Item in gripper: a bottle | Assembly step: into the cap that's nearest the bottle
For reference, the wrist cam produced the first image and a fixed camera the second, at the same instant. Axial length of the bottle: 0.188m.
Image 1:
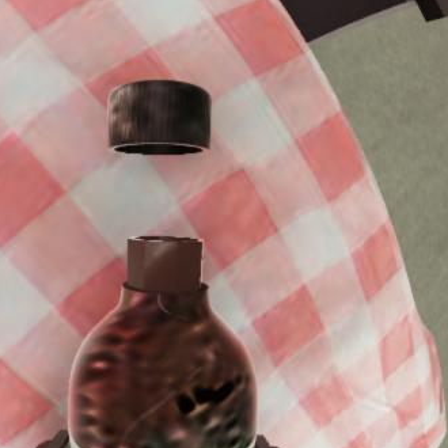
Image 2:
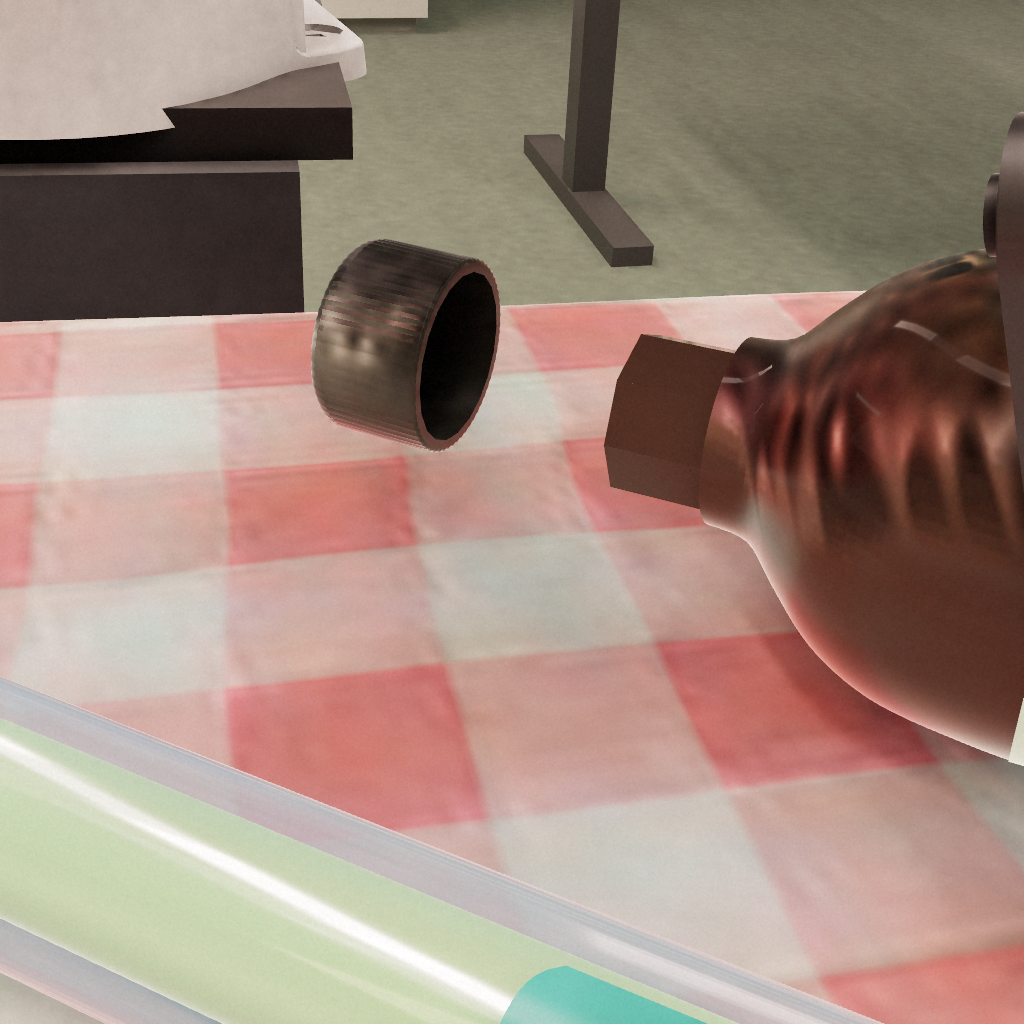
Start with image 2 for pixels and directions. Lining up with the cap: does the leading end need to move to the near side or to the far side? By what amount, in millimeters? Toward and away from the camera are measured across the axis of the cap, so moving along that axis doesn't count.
Near side, 4.9 mm

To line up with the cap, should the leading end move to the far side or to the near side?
Near side

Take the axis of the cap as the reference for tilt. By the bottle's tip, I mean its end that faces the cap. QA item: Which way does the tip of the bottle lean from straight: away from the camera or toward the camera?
The tip leans 2° away from the camera.

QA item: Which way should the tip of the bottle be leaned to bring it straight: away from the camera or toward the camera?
The tip should be leaned 2° toward the camera.

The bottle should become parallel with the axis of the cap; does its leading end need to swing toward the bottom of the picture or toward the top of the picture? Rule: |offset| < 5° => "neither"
neither

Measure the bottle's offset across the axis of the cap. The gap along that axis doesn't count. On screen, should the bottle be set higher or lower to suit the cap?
higher

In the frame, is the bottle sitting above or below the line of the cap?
Below
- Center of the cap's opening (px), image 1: [158, 149]
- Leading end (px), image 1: [166, 238]
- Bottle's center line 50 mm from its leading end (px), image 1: [162, 390]
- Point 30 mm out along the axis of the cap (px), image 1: [157, 253]
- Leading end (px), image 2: [635, 410]
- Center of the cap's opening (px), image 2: [459, 357]
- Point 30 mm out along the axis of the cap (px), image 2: [655, 404]
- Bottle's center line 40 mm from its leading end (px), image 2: [918, 473]
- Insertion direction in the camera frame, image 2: [-0.91, -0.25, 0.33]
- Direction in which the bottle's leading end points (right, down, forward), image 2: [-0.90, -0.23, 0.36]
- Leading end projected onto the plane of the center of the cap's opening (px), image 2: [470, 369]
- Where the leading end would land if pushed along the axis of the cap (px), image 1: [168, 151]

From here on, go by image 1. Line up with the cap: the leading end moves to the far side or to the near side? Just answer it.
Near side

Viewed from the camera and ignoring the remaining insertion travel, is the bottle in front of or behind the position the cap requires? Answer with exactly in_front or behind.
behind
